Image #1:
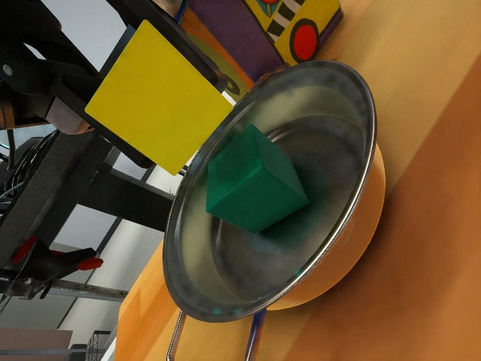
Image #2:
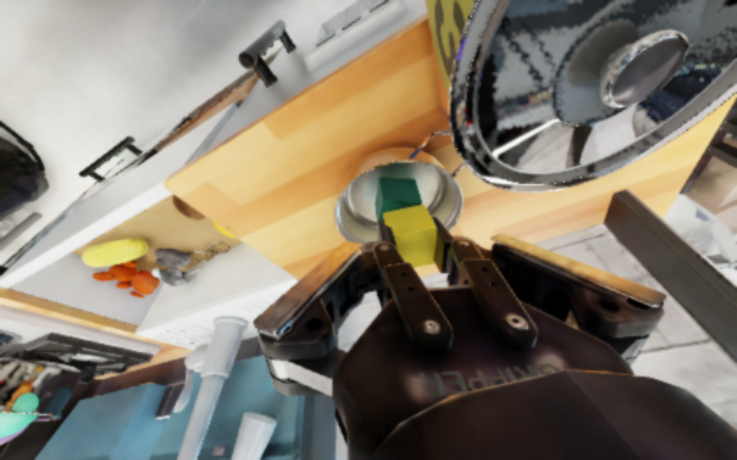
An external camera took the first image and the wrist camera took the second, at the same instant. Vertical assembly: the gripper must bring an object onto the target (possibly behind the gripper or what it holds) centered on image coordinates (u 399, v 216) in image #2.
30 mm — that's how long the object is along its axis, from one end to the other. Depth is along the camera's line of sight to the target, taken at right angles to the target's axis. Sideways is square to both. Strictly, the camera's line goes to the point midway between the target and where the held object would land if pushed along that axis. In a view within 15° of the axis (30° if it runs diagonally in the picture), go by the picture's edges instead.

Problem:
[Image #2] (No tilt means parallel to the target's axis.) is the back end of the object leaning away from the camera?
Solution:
no

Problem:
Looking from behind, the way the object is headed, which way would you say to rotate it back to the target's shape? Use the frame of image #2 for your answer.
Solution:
Clockwise.

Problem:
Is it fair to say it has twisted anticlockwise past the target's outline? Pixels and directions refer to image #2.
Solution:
Yes

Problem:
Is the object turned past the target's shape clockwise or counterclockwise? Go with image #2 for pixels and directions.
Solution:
counterclockwise

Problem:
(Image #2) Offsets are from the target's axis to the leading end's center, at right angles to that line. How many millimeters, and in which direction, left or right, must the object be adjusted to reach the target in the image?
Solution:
3 mm, left

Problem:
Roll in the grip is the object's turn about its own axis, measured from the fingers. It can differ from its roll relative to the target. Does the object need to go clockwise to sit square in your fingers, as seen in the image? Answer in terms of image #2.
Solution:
Yes

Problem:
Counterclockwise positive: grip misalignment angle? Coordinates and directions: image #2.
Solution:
+10°

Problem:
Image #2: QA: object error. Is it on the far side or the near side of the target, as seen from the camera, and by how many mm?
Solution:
Near side, 3 mm

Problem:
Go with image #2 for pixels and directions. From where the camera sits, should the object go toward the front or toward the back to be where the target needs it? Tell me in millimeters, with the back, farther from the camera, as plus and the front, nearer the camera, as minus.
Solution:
+3 mm

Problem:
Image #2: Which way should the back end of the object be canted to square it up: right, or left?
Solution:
It should be canted left.

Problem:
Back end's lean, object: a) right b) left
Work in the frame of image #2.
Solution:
a
